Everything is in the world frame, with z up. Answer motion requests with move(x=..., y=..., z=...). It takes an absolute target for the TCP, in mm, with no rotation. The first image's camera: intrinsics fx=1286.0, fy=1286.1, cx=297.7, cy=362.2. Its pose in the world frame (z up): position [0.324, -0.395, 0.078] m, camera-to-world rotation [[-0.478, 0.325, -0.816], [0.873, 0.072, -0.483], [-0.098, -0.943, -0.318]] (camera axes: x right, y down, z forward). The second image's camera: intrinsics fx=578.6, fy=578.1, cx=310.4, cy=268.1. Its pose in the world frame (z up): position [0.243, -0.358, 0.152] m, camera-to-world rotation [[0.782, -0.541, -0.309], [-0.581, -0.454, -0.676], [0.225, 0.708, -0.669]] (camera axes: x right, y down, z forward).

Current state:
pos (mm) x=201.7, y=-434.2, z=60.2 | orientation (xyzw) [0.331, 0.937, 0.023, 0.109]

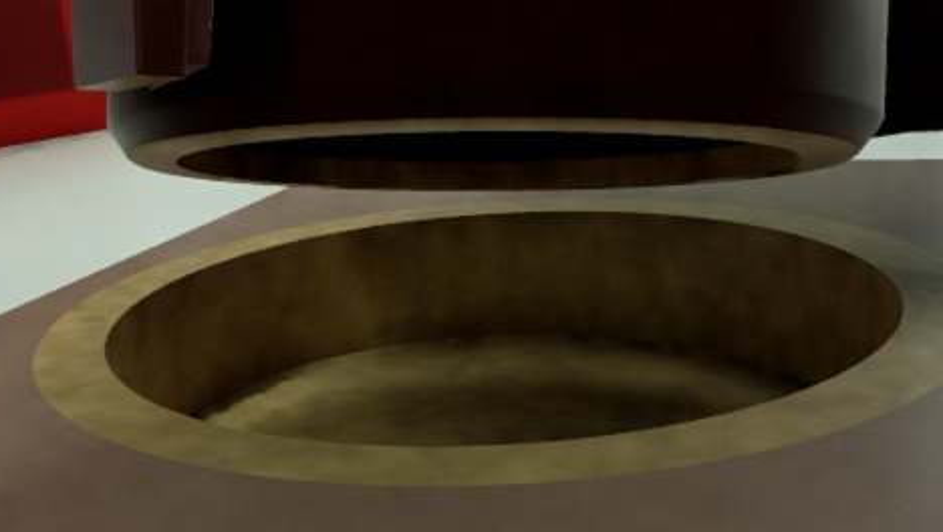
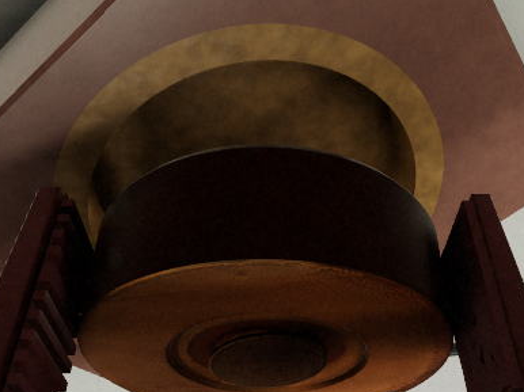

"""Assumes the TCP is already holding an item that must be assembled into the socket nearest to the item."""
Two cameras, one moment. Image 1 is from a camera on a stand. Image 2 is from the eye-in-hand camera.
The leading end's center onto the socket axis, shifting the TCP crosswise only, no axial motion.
move(x=201.5, y=-434.5, z=60.2)

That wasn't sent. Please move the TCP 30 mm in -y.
move(x=201.7, y=-464.2, z=60.2)
